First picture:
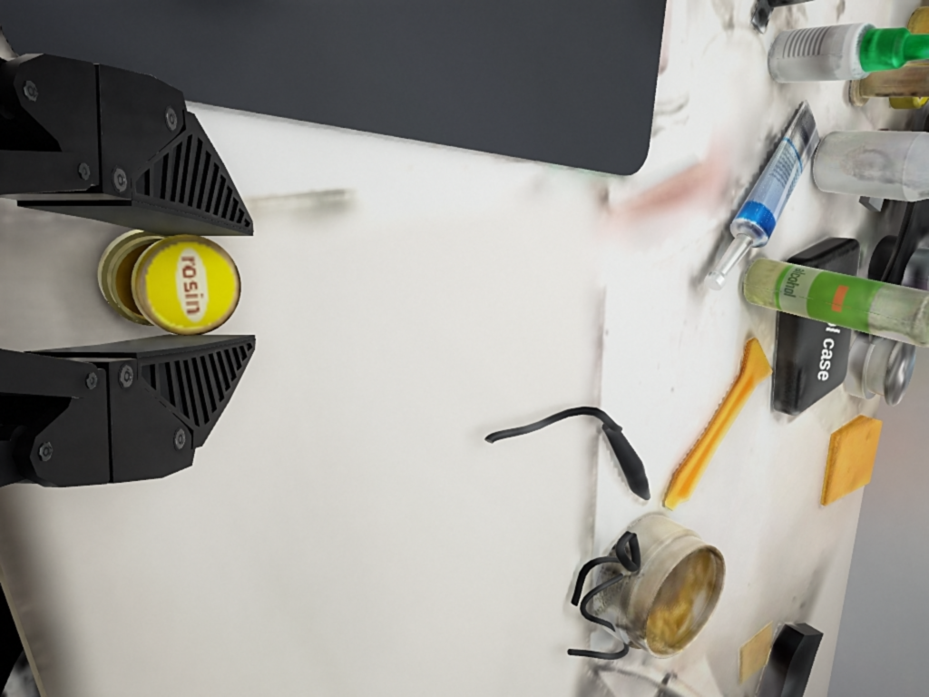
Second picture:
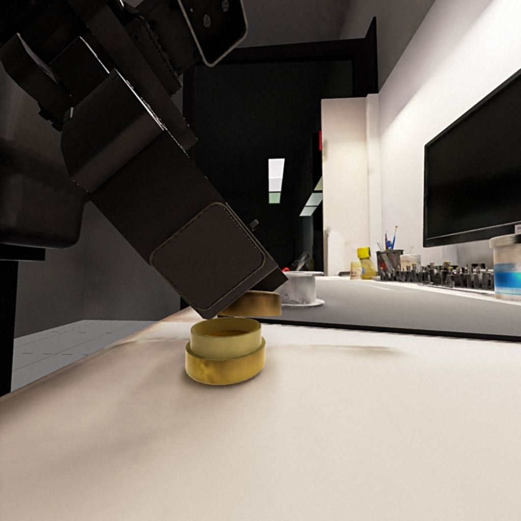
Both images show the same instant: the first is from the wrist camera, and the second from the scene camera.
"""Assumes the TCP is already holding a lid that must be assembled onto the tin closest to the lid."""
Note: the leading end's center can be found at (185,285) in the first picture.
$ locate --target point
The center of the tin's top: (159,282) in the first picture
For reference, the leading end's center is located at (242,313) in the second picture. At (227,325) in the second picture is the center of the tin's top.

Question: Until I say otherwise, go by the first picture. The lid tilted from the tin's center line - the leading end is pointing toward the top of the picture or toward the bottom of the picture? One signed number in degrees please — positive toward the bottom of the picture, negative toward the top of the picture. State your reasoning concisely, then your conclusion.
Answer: Leading end at (185,285)
10 mm back along its center line: (193,285)
If it were straight, that would be at (194,291)
The difference has a component of 6.4 px toward the top of the picture
At about 3.36 px/mm, that's 6.4 / 3.36 = 1.9 mm
Its tail end leans asin(1.9 / 10) = 11° that way, so its leading end points toward the bottom of the picture
Answer: +11
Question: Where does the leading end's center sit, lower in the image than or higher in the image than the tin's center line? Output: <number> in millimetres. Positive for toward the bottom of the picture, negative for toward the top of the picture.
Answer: +0.8
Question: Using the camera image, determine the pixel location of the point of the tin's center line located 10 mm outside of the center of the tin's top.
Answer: (167,288)
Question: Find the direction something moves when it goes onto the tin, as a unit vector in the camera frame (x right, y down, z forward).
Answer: [-0.58, -0.25, 0.78]
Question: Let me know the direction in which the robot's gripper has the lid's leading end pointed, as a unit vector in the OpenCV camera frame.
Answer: [-0.57, -0.06, 0.82]
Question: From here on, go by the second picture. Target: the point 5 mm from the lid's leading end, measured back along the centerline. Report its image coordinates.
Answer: (242,300)
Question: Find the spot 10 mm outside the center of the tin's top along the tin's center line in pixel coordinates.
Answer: (227,299)
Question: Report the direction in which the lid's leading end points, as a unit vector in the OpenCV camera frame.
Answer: [-0.02, 0.97, -0.23]
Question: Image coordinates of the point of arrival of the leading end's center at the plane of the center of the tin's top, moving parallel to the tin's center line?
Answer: (242,326)
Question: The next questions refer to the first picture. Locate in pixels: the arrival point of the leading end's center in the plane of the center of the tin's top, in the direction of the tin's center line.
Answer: (181,282)
